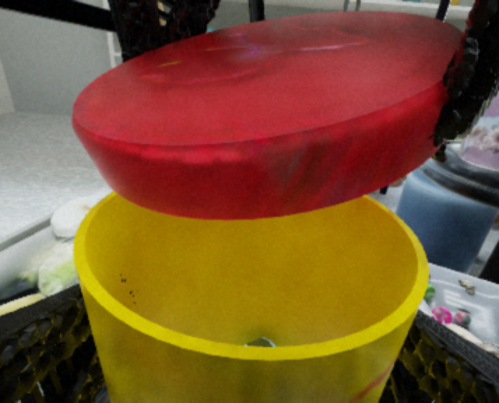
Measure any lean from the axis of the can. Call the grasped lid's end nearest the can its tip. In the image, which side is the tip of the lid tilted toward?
Right
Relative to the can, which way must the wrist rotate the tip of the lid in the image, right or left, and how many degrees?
Left, 12 degrees
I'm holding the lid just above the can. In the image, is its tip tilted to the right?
Yes
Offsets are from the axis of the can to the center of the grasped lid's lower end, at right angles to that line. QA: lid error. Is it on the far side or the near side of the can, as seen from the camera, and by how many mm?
Far side, 14.3 mm
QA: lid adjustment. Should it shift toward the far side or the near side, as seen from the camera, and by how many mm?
Near side, 14.3 mm
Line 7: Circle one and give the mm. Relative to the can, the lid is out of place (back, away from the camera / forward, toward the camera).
Back, away from the camera, 14.3 mm
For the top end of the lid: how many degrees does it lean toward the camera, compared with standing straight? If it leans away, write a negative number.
+16°
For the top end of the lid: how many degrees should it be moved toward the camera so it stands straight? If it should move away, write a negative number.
-16°
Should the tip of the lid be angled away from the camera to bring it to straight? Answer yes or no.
no
